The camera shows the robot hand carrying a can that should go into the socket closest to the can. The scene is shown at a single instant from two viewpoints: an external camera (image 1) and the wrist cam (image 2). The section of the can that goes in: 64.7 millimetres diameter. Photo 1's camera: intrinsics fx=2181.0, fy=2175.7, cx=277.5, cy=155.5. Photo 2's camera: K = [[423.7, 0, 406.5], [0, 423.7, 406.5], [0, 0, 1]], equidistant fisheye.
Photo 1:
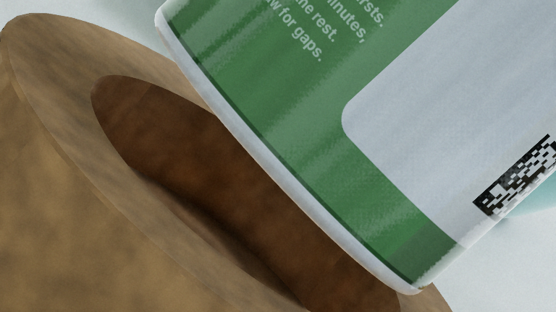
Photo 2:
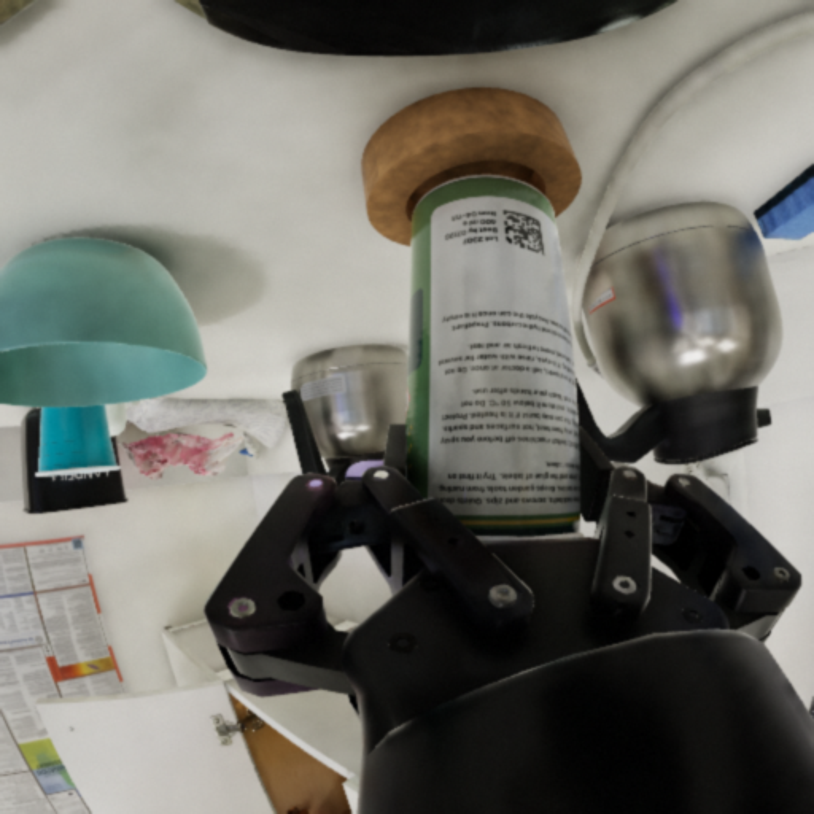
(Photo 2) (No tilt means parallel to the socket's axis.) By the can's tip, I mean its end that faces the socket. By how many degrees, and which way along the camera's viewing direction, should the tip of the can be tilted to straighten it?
9.6° toward the camera
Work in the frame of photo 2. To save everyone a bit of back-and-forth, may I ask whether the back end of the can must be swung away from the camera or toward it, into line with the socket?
Away
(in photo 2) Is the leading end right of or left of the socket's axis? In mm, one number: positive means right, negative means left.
1.1
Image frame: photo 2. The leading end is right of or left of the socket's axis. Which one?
Right
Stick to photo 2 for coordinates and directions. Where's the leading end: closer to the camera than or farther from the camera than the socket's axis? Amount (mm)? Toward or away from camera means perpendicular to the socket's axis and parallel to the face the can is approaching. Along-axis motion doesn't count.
0.4 mm farther
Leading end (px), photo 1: (279, 159)
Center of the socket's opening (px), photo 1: (248, 200)
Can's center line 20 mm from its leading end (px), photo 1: (367, 78)
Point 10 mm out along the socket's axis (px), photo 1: (284, 155)
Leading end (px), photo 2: (483, 219)
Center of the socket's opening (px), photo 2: (476, 202)
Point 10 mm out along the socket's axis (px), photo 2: (481, 221)
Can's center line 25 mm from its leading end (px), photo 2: (486, 265)
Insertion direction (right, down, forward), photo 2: [-0.14, -0.99, 0.09]
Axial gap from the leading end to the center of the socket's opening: 9.4 mm
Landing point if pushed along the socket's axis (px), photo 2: (479, 202)
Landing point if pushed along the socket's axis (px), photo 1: (246, 200)
